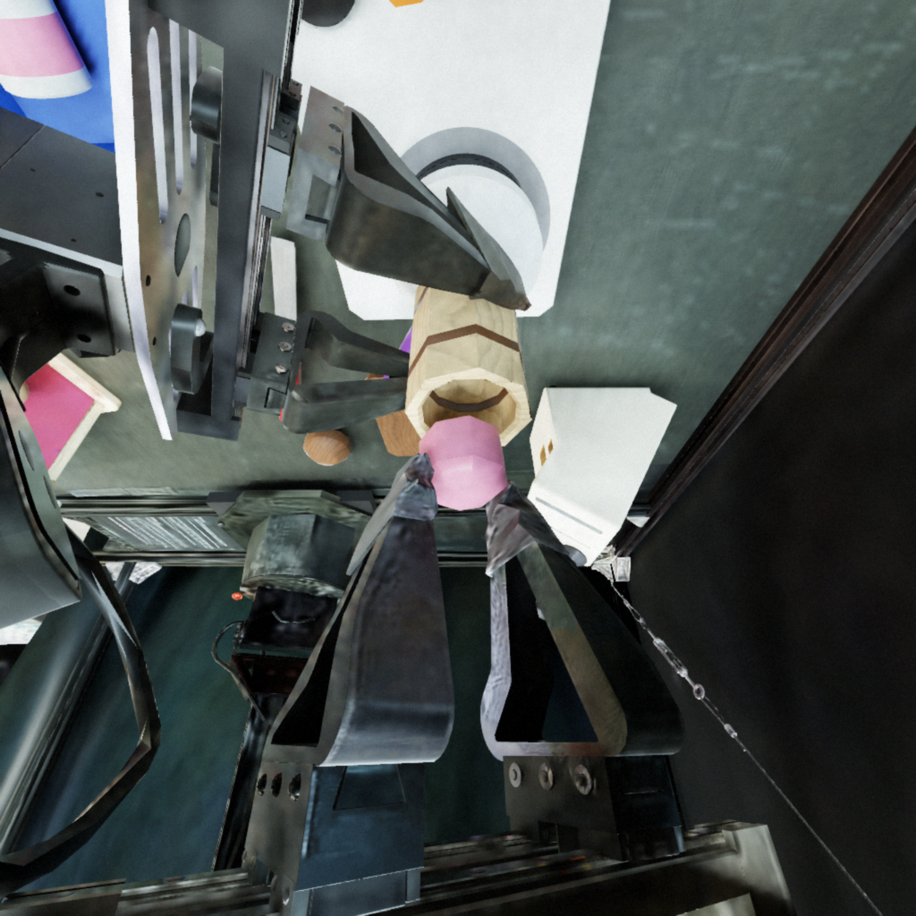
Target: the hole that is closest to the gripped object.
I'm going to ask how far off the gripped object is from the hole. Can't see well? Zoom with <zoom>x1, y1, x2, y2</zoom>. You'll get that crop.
<zoom>330, 320, 540, 530</zoom>
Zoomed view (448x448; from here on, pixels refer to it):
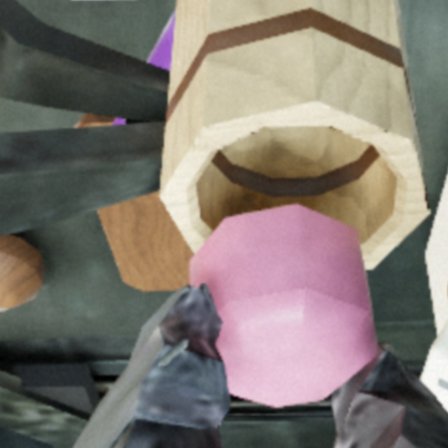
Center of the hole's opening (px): (297, 204)
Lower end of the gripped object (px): (278, 245)
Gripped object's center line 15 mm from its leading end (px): (283, 318)
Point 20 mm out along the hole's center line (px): (300, 304)
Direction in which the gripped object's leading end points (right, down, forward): [-0.06, -0.79, 0.62]
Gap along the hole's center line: 5.9 mm
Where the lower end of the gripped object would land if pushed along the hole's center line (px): (277, 218)
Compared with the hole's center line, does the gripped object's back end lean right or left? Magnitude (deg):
Right, 3 degrees
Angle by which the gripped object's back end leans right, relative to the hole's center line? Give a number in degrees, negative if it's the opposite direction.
3
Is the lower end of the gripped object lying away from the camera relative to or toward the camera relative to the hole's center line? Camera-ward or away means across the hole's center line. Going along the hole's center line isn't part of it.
Away
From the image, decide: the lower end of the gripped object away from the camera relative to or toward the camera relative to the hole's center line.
Away
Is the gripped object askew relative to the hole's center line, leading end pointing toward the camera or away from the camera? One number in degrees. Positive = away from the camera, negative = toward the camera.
3
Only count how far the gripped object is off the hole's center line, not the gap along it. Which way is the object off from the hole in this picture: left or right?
left
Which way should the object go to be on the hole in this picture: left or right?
right
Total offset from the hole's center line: 4.8 mm
